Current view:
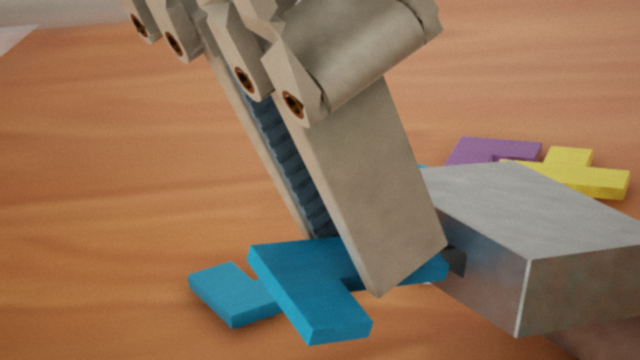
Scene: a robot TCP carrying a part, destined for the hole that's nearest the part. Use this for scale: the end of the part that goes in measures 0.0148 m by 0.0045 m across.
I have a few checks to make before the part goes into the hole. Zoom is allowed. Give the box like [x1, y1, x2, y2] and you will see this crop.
[150, 10, 500, 360]
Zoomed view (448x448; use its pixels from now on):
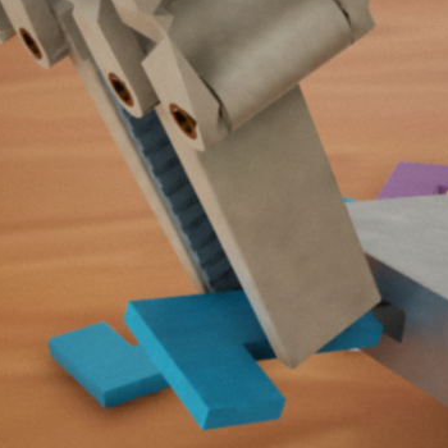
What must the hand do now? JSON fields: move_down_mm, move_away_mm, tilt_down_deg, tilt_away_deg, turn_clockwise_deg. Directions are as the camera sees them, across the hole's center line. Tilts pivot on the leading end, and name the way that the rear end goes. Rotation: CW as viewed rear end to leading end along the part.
{"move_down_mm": 0.3, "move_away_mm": -0.1, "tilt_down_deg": 1, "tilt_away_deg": -1, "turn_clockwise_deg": -14}
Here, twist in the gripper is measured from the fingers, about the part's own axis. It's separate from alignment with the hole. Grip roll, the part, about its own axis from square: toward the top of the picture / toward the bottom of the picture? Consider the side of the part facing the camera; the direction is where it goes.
Down
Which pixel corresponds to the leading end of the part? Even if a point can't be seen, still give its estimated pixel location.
x=358, y=312
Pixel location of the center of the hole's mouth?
x=376, y=311
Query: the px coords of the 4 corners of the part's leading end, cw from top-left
x=341, y=279, x=384, y=326, x=376, y=346, x=334, y=299
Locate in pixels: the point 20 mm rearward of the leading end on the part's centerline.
x=267, y=322
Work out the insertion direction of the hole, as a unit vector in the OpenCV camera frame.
[0.84, -0.07, 0.54]
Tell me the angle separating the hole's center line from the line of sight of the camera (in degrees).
52
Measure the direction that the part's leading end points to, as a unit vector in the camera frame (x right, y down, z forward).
[0.85, -0.06, 0.52]
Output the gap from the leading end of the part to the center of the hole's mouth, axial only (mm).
4
